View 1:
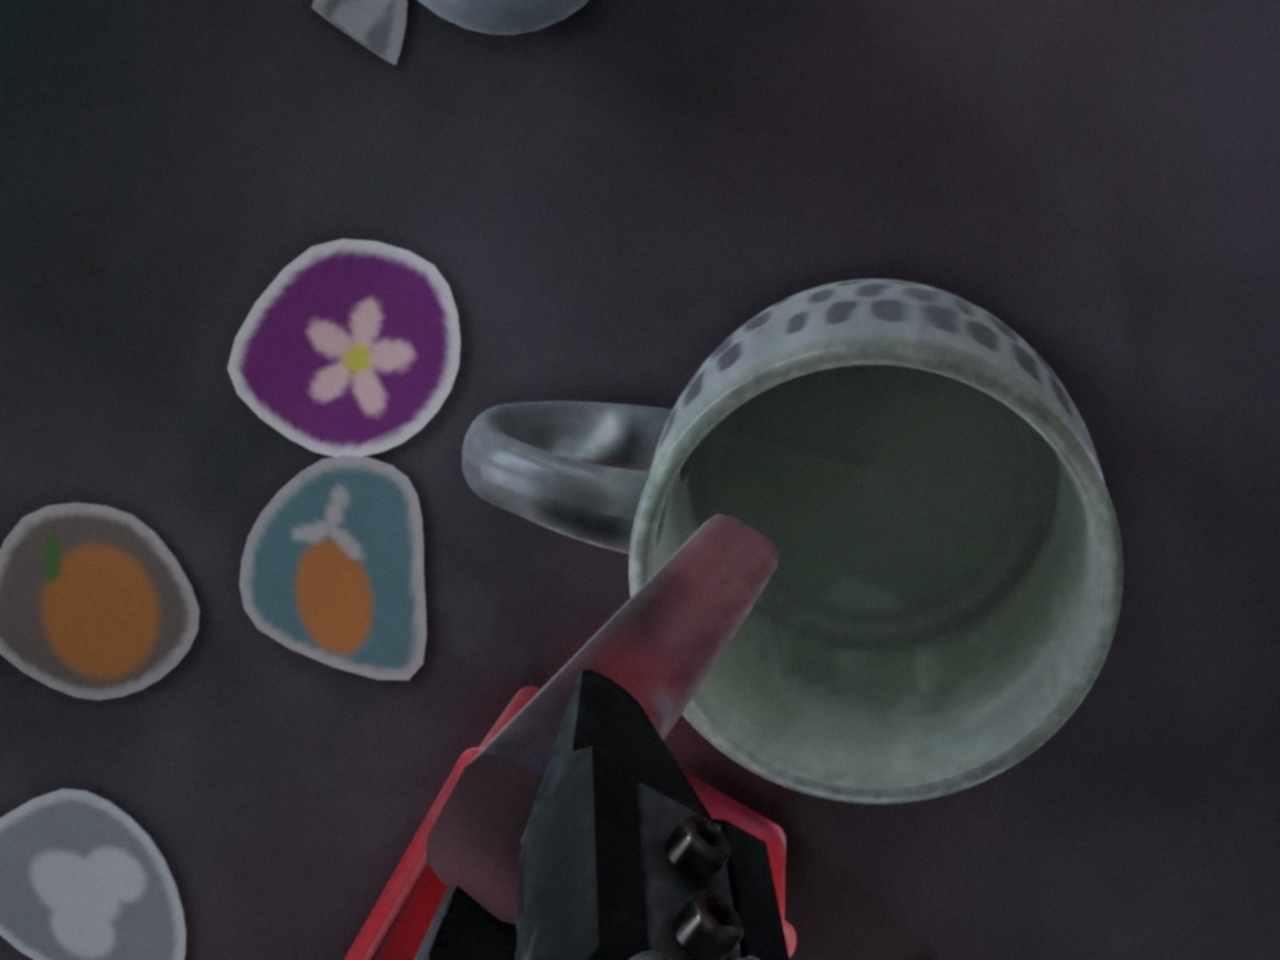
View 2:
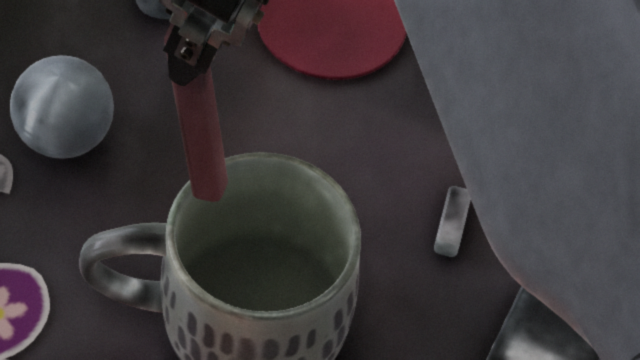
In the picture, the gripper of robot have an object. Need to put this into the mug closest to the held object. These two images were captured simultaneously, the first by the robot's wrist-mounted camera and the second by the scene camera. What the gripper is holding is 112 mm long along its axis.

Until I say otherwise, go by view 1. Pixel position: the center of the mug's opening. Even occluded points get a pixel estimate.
(869, 584)
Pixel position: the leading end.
(727, 566)
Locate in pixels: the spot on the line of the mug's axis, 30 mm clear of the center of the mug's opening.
(869, 642)
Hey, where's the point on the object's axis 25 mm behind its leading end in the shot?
(696, 605)
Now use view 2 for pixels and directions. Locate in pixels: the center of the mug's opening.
(264, 232)
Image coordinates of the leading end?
(210, 186)
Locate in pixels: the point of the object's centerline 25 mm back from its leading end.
(204, 155)
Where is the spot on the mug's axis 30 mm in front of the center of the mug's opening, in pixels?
(267, 199)
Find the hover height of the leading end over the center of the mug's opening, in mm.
28.5
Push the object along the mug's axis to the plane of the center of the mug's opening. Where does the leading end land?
(208, 217)
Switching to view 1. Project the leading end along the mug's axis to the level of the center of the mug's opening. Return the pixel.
(741, 518)
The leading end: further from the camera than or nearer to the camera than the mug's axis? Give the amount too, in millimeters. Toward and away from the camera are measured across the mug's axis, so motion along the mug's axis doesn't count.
10.0 mm nearer
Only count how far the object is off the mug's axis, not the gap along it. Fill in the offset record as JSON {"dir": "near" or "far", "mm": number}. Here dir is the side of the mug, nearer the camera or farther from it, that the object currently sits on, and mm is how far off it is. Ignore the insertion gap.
{"dir": "near", "mm": 10.0}
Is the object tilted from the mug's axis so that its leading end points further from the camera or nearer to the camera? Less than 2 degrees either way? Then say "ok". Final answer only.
Further
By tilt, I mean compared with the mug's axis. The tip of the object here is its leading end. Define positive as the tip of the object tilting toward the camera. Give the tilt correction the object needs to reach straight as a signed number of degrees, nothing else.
3
